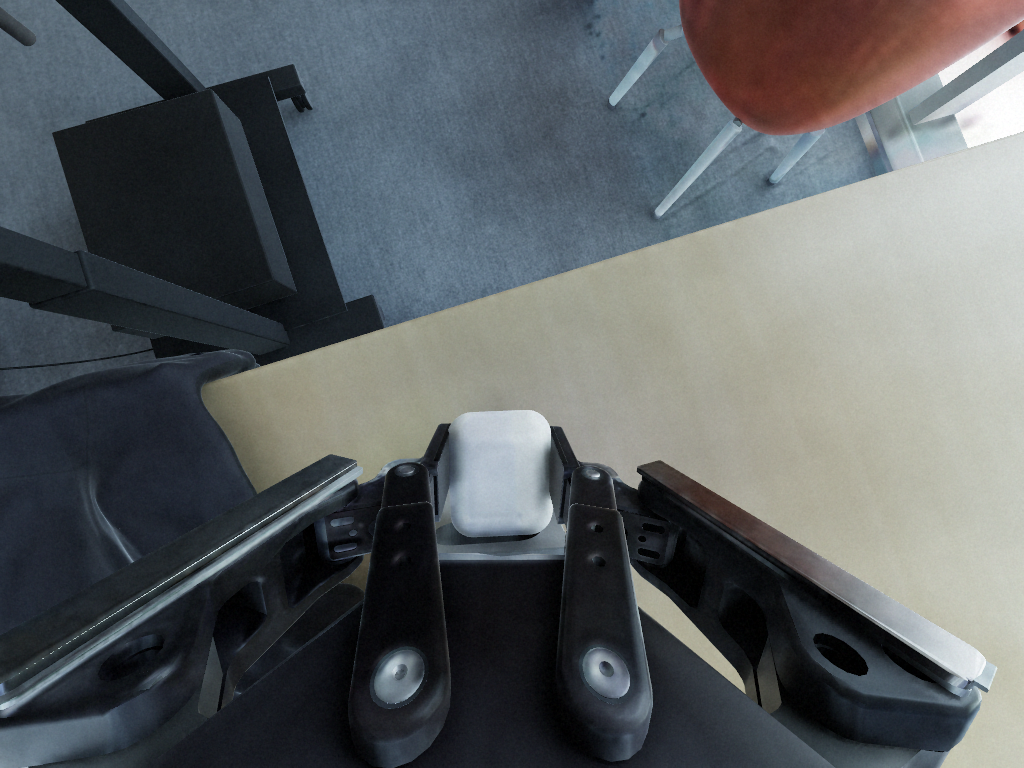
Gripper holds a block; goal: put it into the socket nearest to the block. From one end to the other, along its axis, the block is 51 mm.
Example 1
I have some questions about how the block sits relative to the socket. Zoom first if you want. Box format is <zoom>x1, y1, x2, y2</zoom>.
<zoom>380, 390, 630, 640</zoom>
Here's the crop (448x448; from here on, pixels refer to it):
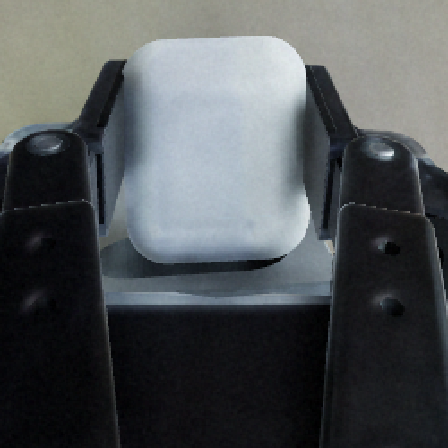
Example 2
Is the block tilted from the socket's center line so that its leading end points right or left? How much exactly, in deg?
left, 1°
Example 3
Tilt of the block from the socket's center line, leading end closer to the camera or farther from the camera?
farther
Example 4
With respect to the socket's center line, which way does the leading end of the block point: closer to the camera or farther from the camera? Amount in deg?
farther, 9°
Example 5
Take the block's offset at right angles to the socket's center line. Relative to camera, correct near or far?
Far
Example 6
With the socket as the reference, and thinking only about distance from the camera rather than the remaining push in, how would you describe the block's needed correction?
Further from the camera
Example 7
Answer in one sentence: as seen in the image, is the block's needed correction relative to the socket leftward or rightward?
Its needed correction is leftward.
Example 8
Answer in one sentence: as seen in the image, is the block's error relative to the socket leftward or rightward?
Its error is rightward.
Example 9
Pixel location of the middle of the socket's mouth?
(191, 251)
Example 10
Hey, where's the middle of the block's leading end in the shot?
(219, 253)
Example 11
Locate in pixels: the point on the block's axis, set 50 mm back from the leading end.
(211, 43)
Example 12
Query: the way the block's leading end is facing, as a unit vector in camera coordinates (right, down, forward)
[0.03, 1.00, 0.09]
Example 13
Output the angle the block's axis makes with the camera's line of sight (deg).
60°
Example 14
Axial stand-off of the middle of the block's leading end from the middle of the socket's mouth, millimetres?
1 mm
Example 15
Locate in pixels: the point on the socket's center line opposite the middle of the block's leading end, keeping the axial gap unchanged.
(191, 246)
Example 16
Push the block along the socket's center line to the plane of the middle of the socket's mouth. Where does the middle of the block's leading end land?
(219, 258)
